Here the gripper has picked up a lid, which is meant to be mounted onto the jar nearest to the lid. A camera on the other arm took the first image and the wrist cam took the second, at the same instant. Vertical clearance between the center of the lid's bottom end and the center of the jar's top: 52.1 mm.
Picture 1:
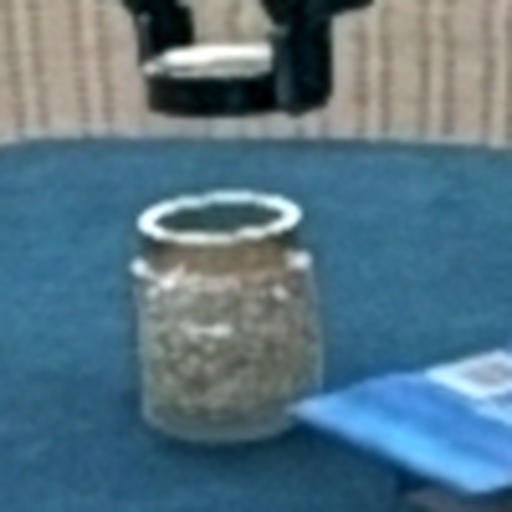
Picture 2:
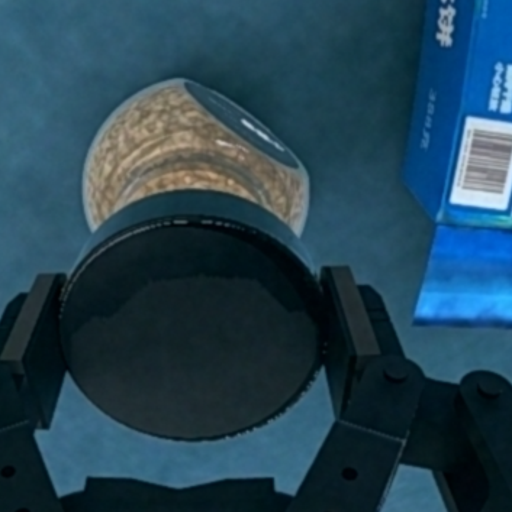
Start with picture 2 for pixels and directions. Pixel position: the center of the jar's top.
(192, 244)
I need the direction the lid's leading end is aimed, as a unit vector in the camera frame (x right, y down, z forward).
[0.08, -0.45, 0.89]
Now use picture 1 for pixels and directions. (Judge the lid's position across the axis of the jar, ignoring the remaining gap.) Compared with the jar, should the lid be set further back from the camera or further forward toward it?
Further forward
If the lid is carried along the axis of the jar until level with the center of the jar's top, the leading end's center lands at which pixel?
(236, 214)
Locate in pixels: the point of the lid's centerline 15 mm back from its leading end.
(230, 67)
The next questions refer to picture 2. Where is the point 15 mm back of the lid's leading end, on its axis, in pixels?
(192, 337)
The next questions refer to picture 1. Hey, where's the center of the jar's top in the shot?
(219, 217)
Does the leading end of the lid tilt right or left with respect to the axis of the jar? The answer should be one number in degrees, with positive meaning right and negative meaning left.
0
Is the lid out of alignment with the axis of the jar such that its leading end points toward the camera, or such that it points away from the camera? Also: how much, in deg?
Toward, 1°
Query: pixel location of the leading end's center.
(231, 100)
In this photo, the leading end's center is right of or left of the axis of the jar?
Right
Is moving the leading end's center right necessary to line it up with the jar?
No
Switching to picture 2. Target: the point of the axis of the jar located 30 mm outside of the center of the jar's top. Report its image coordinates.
(189, 287)
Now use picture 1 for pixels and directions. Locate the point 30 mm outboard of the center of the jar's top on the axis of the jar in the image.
(216, 152)
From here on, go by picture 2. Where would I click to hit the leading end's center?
(194, 305)
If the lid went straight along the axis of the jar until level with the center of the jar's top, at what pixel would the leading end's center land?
(198, 226)
